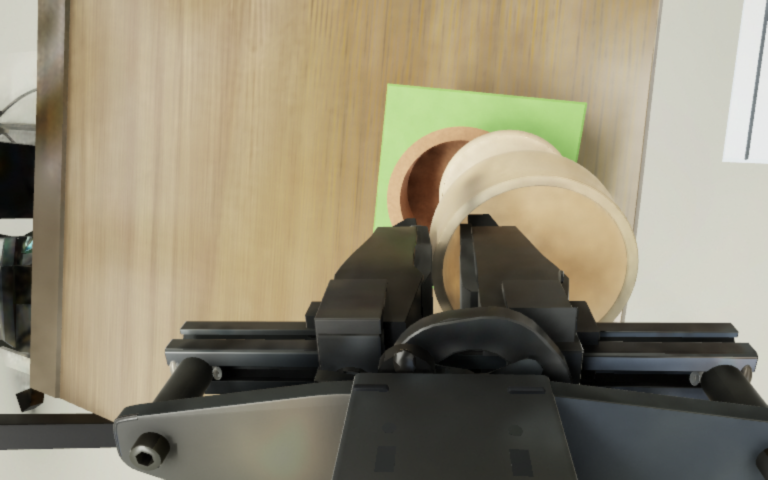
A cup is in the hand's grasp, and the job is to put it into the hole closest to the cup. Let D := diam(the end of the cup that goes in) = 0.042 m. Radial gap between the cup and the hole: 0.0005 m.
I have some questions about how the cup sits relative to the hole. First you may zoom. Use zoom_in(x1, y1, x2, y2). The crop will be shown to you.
zoom_in(330, 0, 670, 340)
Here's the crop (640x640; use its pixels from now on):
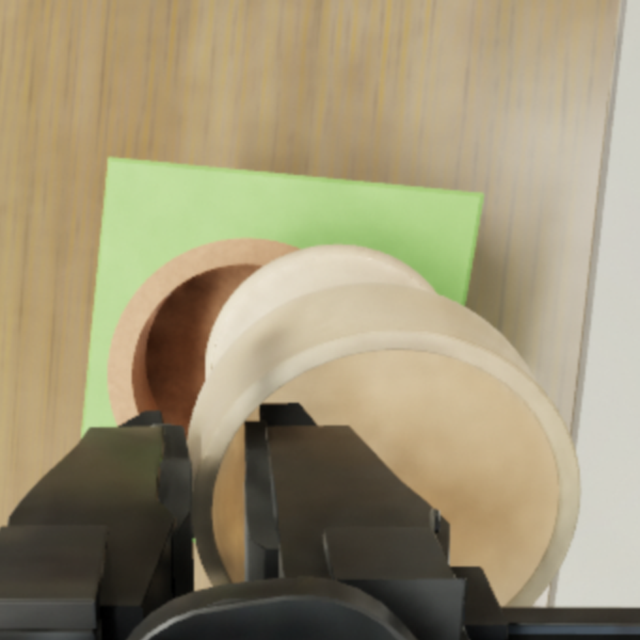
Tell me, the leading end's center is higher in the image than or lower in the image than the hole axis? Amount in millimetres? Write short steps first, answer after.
Leading end at (328, 365), hole at (242, 377)
Gap along the axis ≈ 21.0 mm
Pushed straight in, it lands at (320, 352)
Its miss has a component of 26.7 px toward the top of the picture
Scale that way ≈ 5.22 px/mm
Offset = 26.7 / 5.22 = 5.1 mm
Final answer: 5.1 mm higher
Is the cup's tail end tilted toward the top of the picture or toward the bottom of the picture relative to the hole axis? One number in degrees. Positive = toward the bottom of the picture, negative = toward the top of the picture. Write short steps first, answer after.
Leading end at (328, 365)
20 mm back along its center line: (343, 407)
If it were straight, that would be at (337, 382)
The difference has a component of 26.0 px toward the bottom of the picture
At about 6.48 px/mm, that's 26.0 / 6.48 = 4.0 mm
Its tail end leans asin(4.0 / 20) = 12° that way, so its leading end points toward the top of the picture
Final answer: +12
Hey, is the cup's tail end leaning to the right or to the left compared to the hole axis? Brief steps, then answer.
Leading end at (328, 365)
20 mm back along its center line: (343, 407)
If it were straight, that would be at (337, 382)
The difference has a component of 7.3 px to the right
At about 6.68 px/mm, that's 7.3 / 6.68 = 1.1 mm
Its tail end leans asin(1.1 / 20) = 3° that way, so its leading end points to the left
Final answer: Right
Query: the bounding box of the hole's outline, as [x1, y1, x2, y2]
[132, 264, 356, 485]
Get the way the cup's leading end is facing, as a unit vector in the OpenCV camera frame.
[0.08, -0.40, 0.91]
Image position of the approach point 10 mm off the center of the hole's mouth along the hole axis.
(242, 384)
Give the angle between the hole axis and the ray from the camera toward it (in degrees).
8
